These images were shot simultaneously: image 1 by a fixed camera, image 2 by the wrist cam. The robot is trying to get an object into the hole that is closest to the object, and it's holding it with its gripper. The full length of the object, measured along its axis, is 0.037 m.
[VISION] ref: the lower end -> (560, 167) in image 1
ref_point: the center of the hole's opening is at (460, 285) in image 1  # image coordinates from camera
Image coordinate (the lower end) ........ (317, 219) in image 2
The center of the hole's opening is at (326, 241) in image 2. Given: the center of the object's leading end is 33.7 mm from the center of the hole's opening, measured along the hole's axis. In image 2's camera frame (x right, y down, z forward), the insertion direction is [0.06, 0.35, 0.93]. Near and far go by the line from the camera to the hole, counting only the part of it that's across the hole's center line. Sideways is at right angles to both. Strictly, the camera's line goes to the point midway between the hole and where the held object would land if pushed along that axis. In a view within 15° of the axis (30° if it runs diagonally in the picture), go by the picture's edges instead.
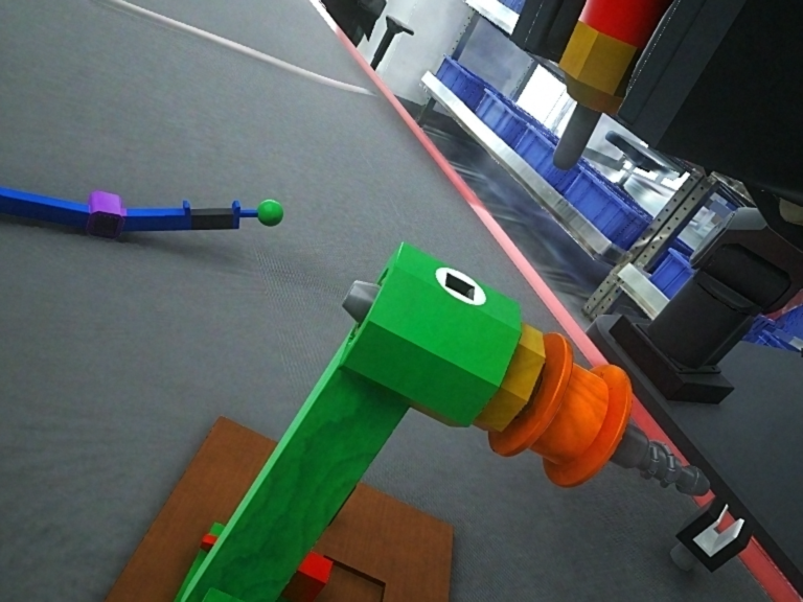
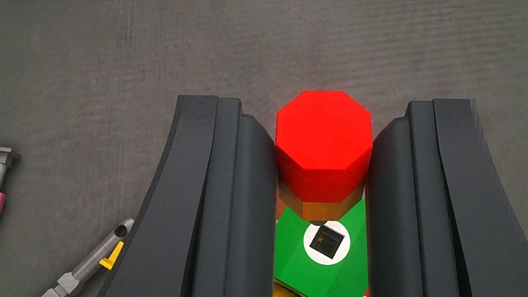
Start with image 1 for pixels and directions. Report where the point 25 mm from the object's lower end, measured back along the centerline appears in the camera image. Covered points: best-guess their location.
(625, 36)

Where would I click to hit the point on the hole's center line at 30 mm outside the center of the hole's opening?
(535, 172)

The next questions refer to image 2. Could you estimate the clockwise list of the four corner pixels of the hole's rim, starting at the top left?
(322, 225), (343, 236), (331, 257), (310, 245)

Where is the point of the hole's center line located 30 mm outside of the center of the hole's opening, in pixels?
(332, 215)

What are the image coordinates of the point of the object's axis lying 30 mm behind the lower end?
(322, 149)

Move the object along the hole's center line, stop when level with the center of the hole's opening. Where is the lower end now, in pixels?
(314, 247)

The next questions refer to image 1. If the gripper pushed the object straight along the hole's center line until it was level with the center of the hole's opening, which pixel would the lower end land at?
(472, 296)

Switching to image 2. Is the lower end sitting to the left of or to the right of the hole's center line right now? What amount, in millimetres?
left, 3.5 mm

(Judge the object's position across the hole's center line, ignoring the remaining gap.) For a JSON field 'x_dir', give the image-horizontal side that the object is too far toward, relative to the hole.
left

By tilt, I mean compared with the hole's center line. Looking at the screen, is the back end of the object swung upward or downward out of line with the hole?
upward

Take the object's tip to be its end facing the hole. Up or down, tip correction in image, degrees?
Up 11°

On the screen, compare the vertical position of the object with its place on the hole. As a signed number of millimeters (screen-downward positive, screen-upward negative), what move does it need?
-1.7 mm

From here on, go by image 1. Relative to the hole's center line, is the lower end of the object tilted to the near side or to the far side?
far side

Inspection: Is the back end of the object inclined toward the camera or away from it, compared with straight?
The back end is inclined 7° toward the camera.
